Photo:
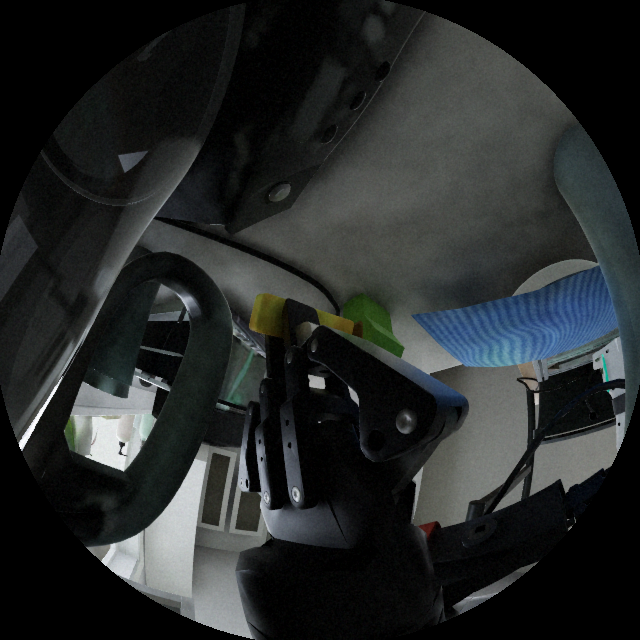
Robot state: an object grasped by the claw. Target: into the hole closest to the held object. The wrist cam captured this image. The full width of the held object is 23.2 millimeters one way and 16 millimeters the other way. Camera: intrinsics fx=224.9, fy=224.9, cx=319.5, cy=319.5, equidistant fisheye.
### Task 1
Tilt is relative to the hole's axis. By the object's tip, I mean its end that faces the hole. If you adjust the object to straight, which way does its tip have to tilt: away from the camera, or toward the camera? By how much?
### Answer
Toward the camera, 6 degrees
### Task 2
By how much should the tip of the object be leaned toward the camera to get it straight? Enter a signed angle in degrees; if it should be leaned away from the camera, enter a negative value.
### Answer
6°
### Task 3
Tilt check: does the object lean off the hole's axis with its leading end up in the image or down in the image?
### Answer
up
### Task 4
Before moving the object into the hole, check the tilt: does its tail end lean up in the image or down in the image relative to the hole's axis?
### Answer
down
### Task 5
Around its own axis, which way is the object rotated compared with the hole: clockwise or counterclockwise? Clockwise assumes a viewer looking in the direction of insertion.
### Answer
clockwise
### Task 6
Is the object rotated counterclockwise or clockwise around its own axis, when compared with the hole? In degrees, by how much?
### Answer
clockwise, 27°
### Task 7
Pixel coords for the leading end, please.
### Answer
(346,335)
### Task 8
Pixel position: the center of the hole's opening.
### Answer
(352,339)
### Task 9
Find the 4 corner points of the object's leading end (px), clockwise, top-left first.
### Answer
(342,320), (355,321), (349,351), (336,348)
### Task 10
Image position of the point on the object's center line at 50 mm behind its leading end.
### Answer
(289,320)
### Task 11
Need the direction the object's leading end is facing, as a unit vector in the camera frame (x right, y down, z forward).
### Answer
[0.78, 0.23, 0.59]
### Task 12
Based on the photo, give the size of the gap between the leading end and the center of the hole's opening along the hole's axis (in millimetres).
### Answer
9.3 mm
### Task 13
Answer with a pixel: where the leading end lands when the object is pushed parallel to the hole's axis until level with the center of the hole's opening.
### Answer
(354,339)
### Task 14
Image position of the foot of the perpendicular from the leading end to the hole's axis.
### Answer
(344,335)
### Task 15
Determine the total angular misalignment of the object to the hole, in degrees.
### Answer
12°
